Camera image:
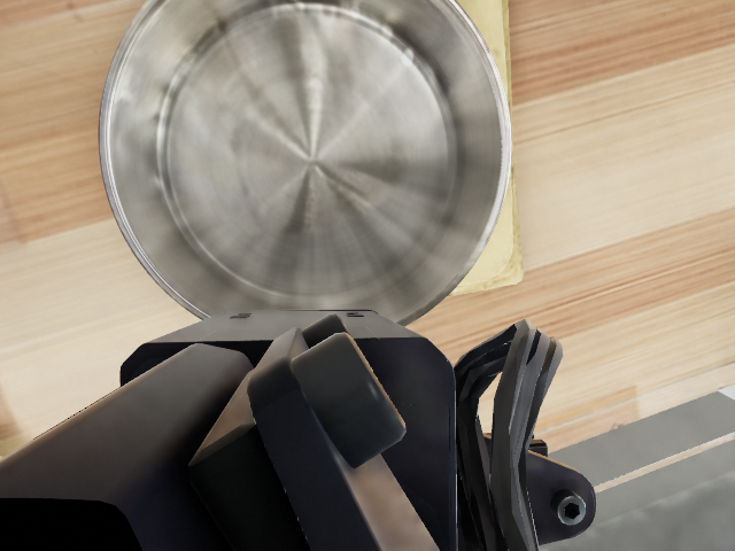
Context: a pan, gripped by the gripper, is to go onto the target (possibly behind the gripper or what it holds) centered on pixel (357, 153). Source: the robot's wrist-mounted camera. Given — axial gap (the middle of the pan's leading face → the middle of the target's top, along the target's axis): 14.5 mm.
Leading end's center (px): (313, 159)
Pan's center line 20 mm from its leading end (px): (312, 154)
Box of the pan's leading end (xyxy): [159, 1, 458, 305]
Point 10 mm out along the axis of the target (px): (362, 154)
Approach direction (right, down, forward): [-0.18, -0.22, 0.96]
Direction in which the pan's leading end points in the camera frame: [-0.08, -0.15, 0.99]
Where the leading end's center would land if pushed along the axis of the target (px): (309, 158)
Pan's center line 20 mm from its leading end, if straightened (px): (320, 160)
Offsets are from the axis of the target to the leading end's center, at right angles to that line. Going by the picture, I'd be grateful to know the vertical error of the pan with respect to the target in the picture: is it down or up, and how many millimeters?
Down, 1 mm
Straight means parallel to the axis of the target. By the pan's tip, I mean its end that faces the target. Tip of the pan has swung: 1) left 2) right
2
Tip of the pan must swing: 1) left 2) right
1
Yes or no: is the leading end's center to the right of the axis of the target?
No
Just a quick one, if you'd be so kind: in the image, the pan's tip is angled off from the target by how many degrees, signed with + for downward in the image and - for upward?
+4°
